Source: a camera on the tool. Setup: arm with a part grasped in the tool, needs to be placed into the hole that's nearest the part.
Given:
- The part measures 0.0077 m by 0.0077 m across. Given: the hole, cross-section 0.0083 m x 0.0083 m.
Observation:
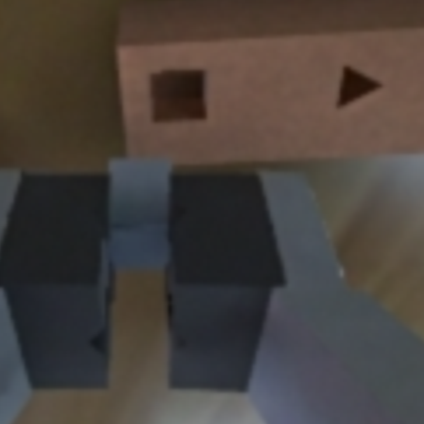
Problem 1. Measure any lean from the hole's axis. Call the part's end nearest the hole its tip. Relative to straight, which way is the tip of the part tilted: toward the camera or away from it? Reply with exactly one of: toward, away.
toward
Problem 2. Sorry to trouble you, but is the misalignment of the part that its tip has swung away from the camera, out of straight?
No
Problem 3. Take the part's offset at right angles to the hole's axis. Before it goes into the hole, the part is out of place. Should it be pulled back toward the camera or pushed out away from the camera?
Pulled back
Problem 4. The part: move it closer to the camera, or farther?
Closer
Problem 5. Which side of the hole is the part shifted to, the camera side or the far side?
The far side, 4.1 mm.
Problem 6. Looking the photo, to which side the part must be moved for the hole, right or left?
Right
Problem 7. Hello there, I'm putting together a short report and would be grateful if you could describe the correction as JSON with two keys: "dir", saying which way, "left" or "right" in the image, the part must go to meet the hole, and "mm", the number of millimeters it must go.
{"dir": "right", "mm": 5.6}
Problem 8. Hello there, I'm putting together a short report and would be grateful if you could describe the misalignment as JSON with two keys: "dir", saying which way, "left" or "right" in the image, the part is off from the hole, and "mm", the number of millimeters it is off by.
{"dir": "left", "mm": 5.6}
